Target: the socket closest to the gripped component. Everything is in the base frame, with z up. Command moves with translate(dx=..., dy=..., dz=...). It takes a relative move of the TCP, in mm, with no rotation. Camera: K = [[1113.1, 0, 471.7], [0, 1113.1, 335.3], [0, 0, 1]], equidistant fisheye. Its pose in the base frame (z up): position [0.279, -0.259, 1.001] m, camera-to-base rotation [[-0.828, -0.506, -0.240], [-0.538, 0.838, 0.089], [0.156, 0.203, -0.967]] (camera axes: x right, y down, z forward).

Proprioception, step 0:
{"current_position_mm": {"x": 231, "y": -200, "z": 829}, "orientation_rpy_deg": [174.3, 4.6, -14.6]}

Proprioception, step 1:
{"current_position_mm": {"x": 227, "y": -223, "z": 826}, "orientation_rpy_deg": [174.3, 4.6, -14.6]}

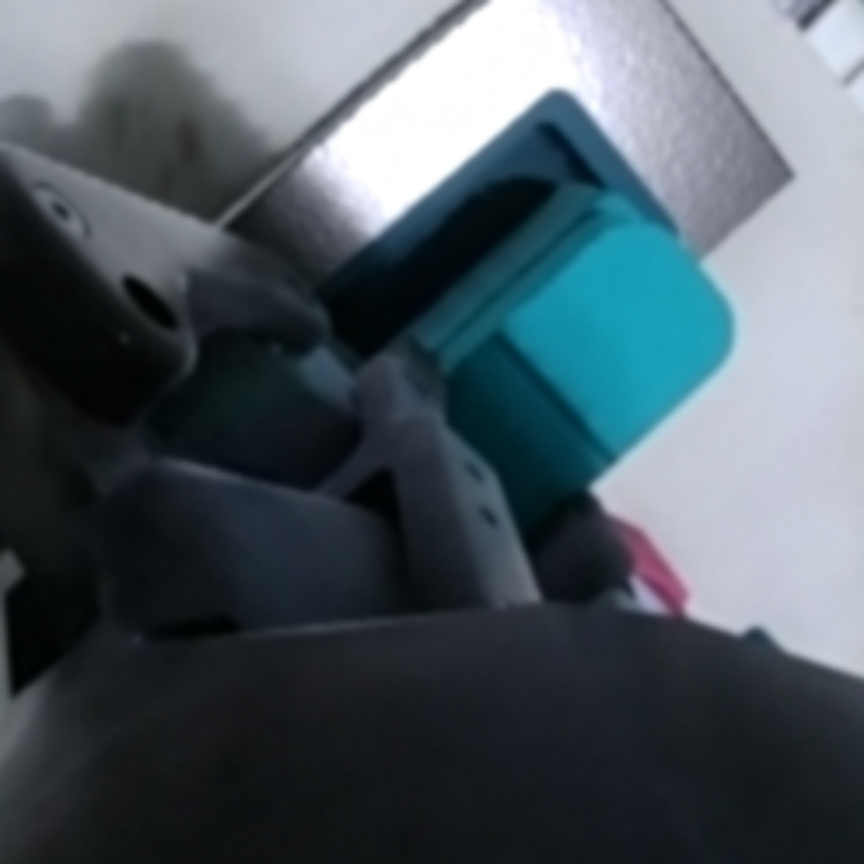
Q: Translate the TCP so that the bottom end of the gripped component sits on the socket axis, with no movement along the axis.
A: translate(dx=11, dy=-5, dz=0)
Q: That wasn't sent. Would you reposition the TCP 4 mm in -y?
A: translate(dx=0, dy=-4, dz=0)
